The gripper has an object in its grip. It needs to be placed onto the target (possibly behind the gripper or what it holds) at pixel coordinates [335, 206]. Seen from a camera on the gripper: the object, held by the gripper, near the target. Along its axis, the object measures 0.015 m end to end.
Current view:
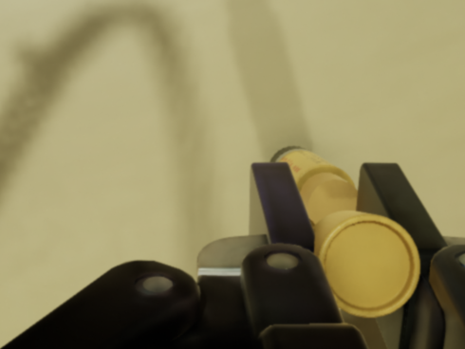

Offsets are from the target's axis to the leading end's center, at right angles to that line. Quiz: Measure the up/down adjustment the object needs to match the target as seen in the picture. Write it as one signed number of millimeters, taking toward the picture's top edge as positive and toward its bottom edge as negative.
+2 mm
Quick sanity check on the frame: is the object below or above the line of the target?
Below
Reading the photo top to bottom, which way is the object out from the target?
Toward the bottom
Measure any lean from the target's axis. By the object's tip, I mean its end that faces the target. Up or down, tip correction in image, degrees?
Up 7°
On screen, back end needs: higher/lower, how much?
Lower, 7°
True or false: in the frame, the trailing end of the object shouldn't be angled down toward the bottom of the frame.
False
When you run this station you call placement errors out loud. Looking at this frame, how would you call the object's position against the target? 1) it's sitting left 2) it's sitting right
1
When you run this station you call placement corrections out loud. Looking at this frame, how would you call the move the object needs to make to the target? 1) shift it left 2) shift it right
2
